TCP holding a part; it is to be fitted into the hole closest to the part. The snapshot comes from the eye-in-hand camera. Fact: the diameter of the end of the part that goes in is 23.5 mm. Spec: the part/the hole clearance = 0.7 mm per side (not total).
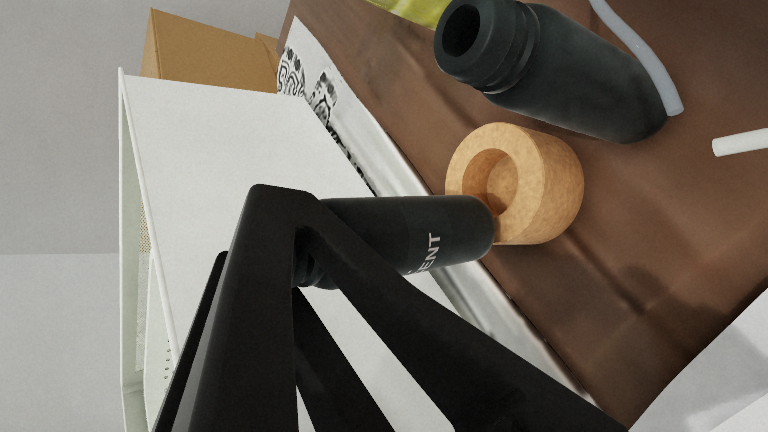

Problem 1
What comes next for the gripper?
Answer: Tilt the part's tail end 5° up in the image and 6° away from the camera, pivoting on its leading end. Move the part 16.3 mm up in the image and 2.7 mm toward the camera. Then guide it straight in.
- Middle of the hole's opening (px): [488, 183]
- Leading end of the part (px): [468, 227]
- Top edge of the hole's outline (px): [491, 148]
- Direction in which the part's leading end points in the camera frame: [0.73, -0.05, 0.68]
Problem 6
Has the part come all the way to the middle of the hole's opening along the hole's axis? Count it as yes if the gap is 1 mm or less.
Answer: No
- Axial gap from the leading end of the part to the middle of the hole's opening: 5.0 mm
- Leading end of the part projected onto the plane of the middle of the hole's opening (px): [478, 227]
